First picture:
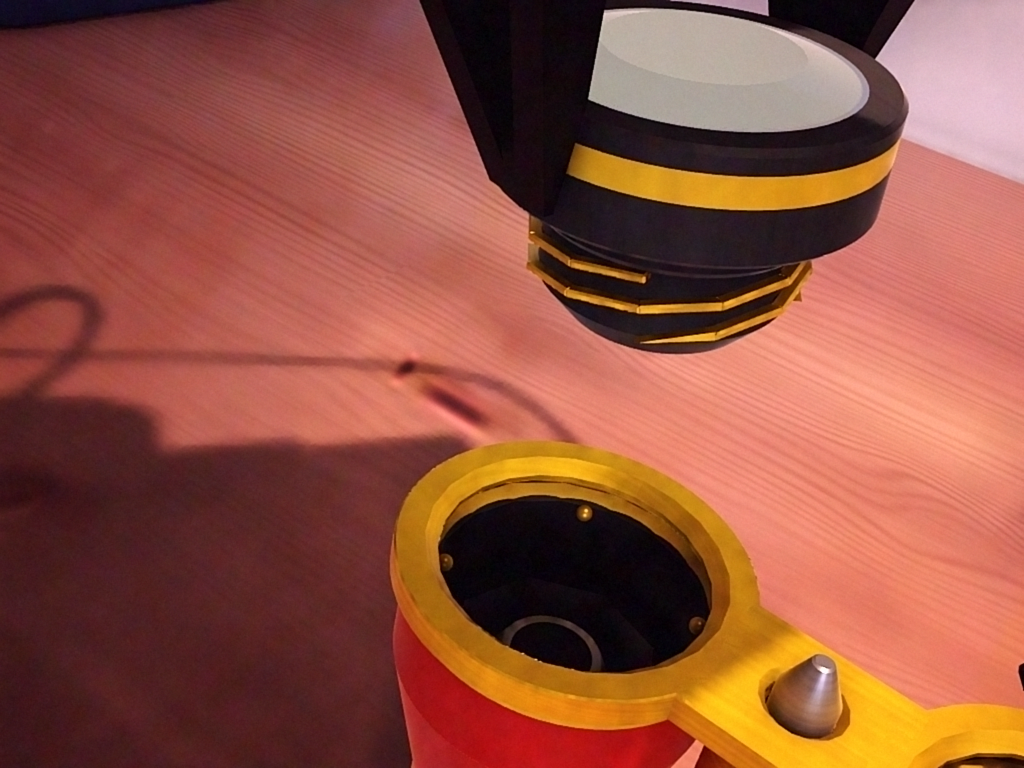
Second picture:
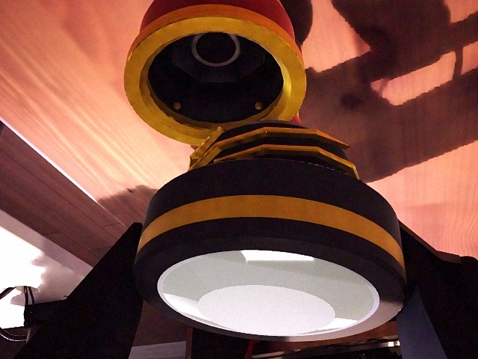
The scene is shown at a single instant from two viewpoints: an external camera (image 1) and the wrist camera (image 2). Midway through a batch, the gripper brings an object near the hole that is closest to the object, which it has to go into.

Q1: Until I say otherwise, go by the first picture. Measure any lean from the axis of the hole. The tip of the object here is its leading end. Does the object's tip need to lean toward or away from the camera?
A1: It needs to lean toward the camera.
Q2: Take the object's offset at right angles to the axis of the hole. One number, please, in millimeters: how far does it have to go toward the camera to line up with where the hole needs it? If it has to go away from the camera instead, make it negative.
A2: +18.9 mm
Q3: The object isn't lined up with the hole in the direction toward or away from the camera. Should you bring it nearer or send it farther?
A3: Nearer
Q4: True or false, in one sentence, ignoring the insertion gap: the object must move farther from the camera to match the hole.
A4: False, it must not move farther from the camera.
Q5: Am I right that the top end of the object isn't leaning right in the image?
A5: Yes
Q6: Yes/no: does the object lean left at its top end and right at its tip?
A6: yes
